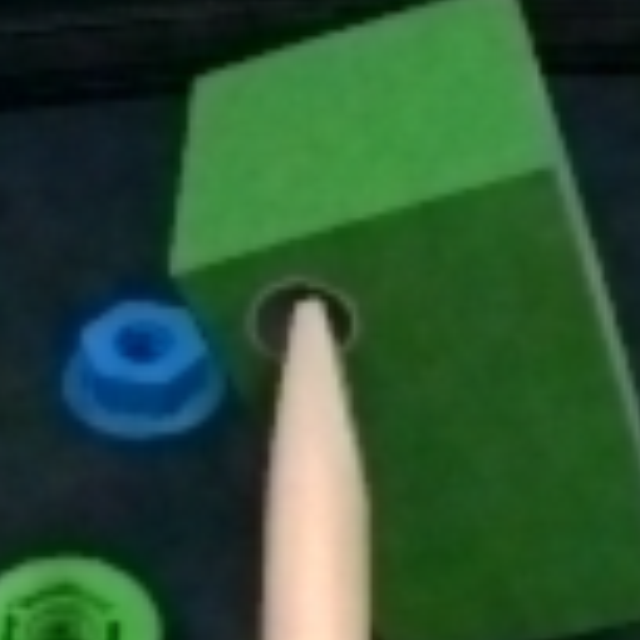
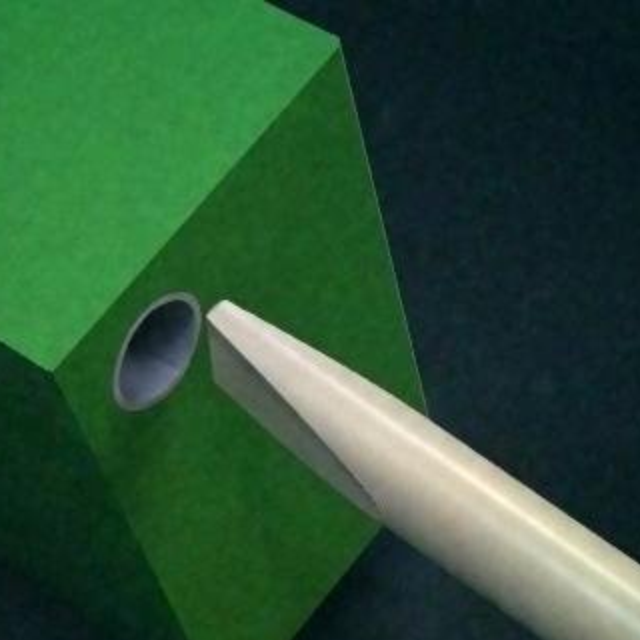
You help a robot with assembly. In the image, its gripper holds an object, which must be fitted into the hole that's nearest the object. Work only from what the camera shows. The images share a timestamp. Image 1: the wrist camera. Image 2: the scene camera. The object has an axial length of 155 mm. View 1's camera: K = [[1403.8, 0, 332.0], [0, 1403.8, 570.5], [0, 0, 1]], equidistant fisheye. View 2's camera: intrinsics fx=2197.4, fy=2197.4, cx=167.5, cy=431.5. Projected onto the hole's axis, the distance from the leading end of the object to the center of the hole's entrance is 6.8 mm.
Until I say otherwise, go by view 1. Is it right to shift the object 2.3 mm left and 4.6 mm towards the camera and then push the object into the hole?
Not yet. That move goes the wrong way. Tilt the object's rear end 5.4° towards the camera, pivoting on its leading end. Move the object 2.3 mm left and 4.6 mm away from the camera. Then guide it straight in.

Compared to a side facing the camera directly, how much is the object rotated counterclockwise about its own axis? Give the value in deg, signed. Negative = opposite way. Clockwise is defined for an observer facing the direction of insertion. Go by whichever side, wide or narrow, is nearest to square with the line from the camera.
14.0
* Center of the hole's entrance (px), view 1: (302, 323)
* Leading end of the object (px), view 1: (320, 331)
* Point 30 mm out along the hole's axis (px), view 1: (301, 484)
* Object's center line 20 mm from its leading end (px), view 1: (318, 449)
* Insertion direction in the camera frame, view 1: [-0.01, -0.78, 0.63]
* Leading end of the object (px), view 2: (216, 338)
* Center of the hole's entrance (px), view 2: (157, 352)
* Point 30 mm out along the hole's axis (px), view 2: (361, 475)
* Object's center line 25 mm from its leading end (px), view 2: (386, 458)
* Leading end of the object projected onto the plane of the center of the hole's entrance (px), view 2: (171, 312)
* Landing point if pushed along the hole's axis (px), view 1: (320, 298)

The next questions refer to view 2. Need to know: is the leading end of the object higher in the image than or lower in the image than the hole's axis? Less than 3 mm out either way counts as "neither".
Higher

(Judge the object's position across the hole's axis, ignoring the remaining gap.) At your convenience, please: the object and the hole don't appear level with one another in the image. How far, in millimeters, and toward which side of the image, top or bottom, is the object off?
Toward the top, 4.8 mm

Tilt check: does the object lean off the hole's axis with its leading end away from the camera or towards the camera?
Towards

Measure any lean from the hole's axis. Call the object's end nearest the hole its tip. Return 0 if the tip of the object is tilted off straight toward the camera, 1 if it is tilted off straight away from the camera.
0
